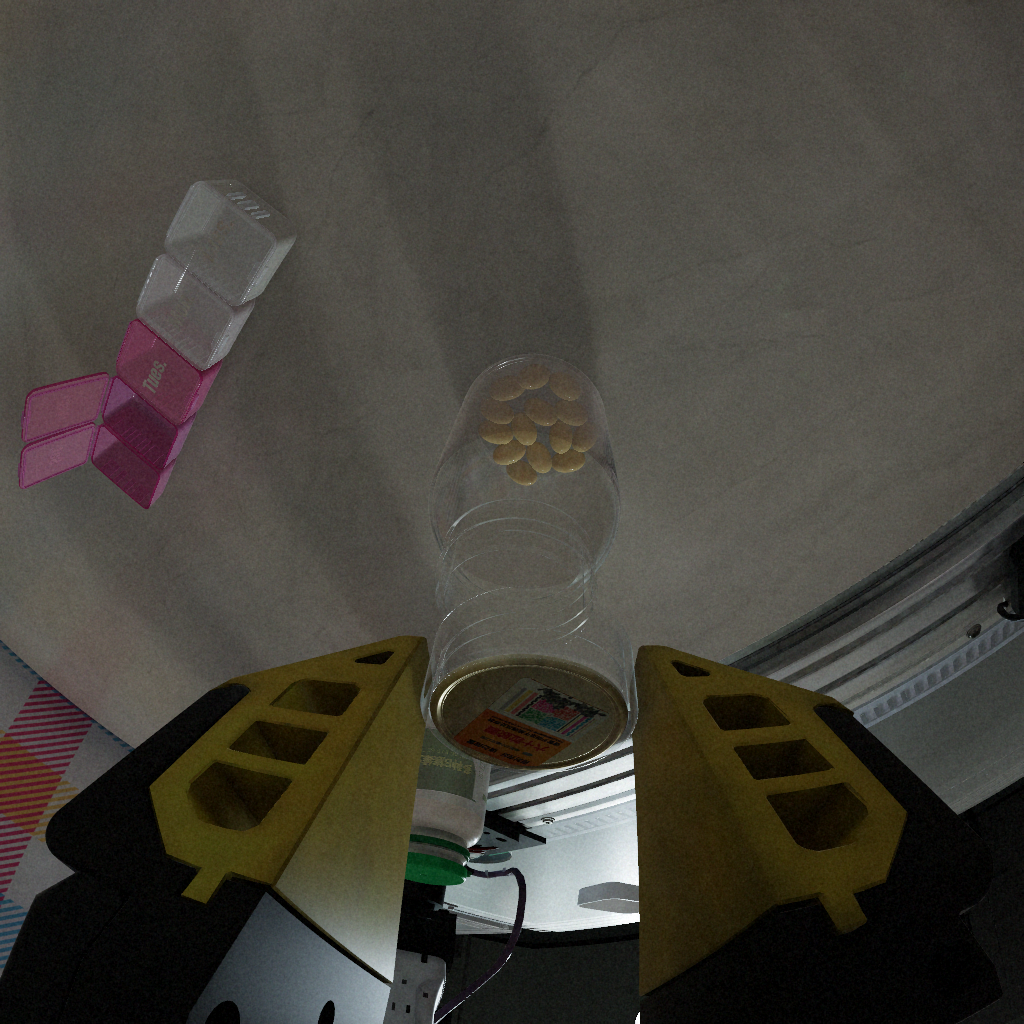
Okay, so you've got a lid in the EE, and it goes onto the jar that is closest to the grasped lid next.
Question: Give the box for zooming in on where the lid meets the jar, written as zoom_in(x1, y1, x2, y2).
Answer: zoom_in(390, 450, 700, 760)
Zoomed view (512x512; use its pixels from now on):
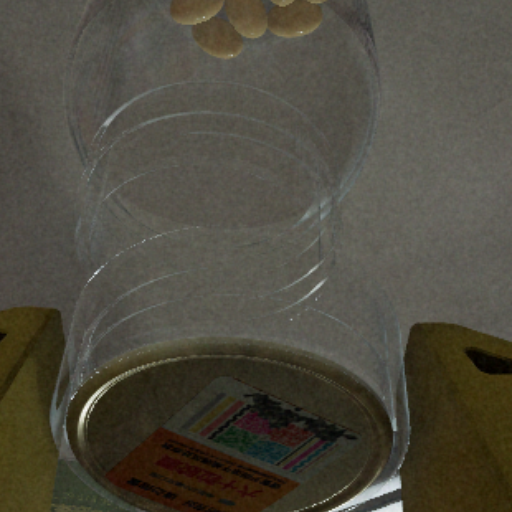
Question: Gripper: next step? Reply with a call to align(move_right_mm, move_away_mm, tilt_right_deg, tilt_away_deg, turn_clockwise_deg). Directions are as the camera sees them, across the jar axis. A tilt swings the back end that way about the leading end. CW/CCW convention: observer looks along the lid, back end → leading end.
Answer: align(-4.7, -2.6, 0, 3, 0)
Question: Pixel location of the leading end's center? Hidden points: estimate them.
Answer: [235, 347]
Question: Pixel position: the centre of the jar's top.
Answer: [204, 256]
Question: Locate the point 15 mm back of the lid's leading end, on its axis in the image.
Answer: [227, 451]
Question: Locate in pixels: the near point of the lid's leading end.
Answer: [249, 223]
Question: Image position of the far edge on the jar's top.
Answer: [198, 339]
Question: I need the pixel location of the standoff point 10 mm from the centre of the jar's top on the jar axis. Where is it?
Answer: [197, 316]
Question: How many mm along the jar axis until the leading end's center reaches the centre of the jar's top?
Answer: 12 mm
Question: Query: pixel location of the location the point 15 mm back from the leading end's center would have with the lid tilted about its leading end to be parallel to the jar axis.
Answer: [227, 454]
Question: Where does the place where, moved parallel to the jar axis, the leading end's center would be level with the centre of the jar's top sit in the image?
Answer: [240, 274]
